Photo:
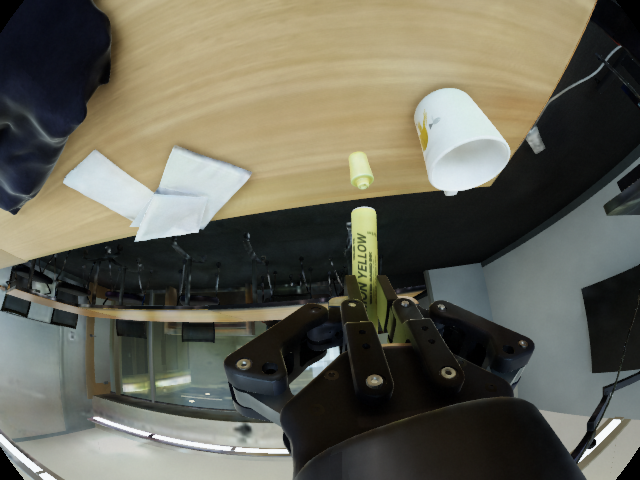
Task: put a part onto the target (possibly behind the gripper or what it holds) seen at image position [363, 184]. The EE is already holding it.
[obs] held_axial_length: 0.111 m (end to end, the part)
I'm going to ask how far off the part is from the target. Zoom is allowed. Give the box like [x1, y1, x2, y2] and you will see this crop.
[310, 170, 410, 270]
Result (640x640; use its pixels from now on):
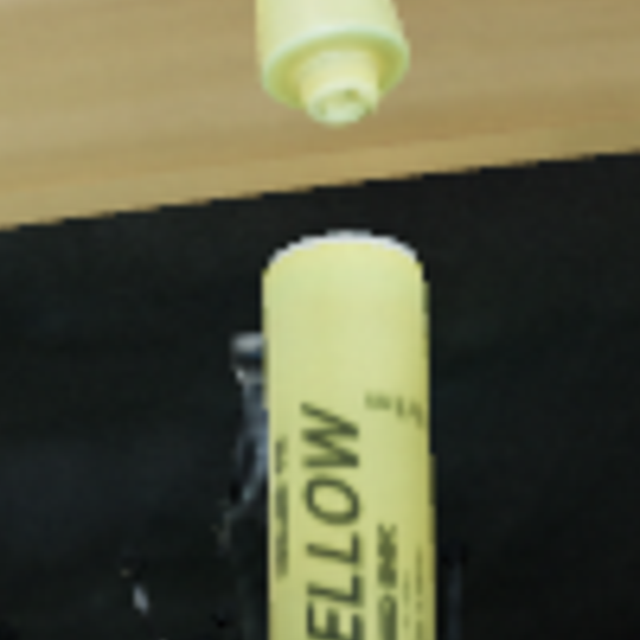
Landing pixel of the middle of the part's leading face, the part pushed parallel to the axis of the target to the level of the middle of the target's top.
x=311, y=98
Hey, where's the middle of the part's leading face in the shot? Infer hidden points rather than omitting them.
x=343, y=267
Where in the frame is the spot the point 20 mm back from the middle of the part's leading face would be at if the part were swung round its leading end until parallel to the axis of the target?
x=371, y=426
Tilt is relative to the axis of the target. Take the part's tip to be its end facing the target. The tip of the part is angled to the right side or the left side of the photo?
It is angled to the right side.
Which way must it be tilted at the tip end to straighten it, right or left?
left
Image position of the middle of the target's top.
x=340, y=94
